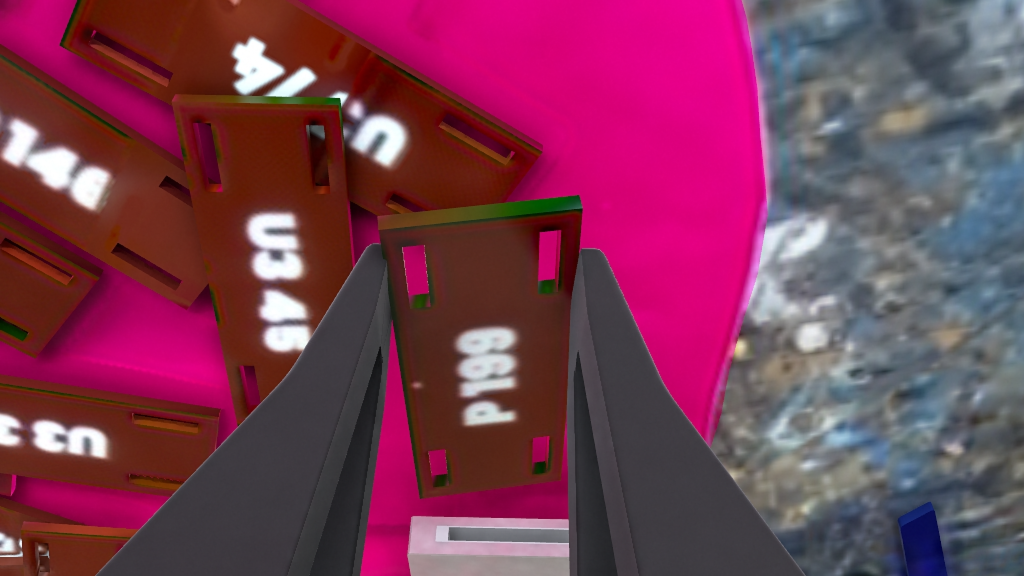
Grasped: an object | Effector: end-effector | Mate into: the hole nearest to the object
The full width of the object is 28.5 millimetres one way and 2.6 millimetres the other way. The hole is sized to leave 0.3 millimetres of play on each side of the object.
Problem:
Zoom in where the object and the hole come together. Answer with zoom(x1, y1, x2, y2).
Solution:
zoom(230, 16, 790, 576)
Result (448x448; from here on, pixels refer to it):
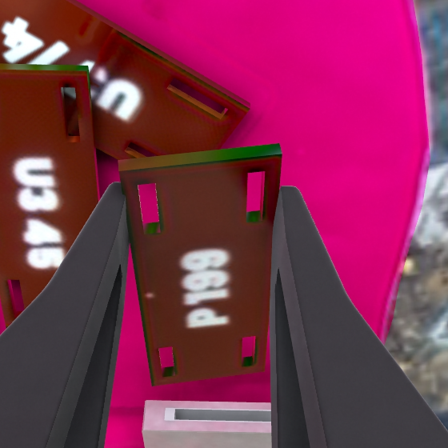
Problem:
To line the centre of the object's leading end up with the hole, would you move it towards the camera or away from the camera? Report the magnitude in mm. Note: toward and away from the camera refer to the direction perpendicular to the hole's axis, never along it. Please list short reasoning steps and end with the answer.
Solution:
Leading end at (207, 374), hole at (227, 415)
Gap along the axis ≈ 24.6 mm
Pushed straight in, it lands at (209, 422)
Its miss has a component of 6.2 px towards the camera
Scale that way ≈ 3.3 px/mm
Offset = 6.2 / 3.3 = 1.9 mm
Answer: 1.9 mm away
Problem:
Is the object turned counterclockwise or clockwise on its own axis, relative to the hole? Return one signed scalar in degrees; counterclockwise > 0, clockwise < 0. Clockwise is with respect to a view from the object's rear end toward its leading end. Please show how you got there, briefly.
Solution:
Across its leading end, its midline runs from (151, 381) to (263, 367)
Matched to the hole, that would run from (151, 372) to (264, 375)
So it's rolled about 10° counterclockwise
Answer: 10
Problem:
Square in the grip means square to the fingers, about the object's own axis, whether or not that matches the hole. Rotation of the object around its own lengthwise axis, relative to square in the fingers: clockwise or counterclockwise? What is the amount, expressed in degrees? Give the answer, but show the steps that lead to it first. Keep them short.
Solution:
Across its leading end, its midline runs from (151, 381) to (263, 367)
Square in the fingers, that would run from (151, 372) to (264, 375)
So it's rolled about 10° counterclockwise
Answer: 10° counterclockwise
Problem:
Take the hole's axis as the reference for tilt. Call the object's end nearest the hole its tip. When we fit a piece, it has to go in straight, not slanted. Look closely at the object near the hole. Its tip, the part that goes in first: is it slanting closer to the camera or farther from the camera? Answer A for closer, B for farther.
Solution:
B
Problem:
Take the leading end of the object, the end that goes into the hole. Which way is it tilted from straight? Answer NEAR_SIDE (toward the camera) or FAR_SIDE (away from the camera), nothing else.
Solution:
FAR_SIDE
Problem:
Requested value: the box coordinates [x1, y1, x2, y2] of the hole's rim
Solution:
[174, 408, 280, 421]
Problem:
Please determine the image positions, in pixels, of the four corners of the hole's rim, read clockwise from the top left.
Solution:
(175, 408), (280, 411), (280, 421), (174, 419)
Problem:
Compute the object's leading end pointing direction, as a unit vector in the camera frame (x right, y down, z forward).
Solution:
[0.00, 0.62, 0.78]
